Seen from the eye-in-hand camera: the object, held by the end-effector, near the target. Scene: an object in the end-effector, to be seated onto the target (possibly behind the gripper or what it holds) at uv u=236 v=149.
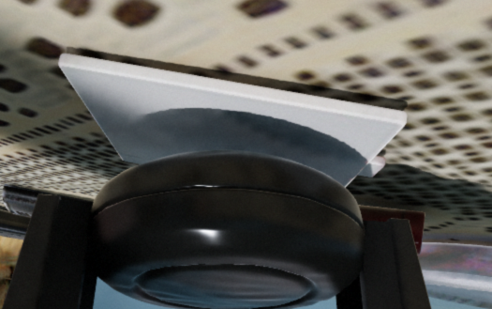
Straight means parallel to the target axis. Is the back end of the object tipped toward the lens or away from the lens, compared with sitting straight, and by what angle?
Toward the lens, 12°

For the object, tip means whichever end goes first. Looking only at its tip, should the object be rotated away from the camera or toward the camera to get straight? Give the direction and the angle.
Toward the camera, 12°

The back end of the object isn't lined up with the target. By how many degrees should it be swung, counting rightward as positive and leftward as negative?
-8°
